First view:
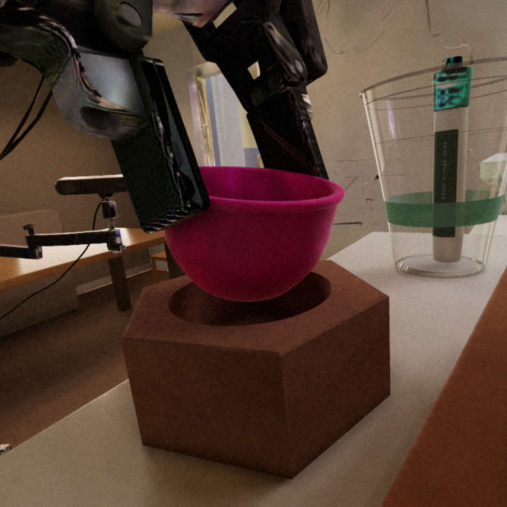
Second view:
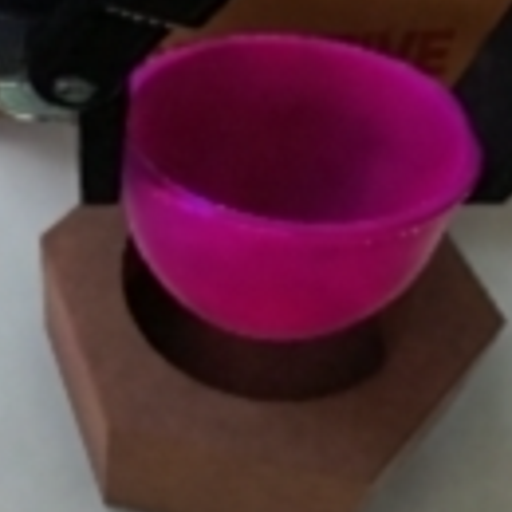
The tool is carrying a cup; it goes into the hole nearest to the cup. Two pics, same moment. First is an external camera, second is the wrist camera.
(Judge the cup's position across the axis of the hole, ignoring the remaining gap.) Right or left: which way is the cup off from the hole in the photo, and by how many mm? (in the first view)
Left, 1.7 mm

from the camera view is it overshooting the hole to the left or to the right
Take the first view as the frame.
to the left

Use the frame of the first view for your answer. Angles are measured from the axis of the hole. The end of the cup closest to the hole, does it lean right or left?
It leans left.

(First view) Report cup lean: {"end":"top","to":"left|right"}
{"end":"top","to":"right"}

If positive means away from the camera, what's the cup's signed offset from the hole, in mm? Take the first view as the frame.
+2.9 mm

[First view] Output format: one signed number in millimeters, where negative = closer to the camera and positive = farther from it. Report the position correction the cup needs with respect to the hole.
-2.9

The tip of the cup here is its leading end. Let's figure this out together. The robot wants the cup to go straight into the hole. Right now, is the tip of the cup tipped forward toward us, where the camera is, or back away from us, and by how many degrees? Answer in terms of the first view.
Back away from us, 9 degrees.
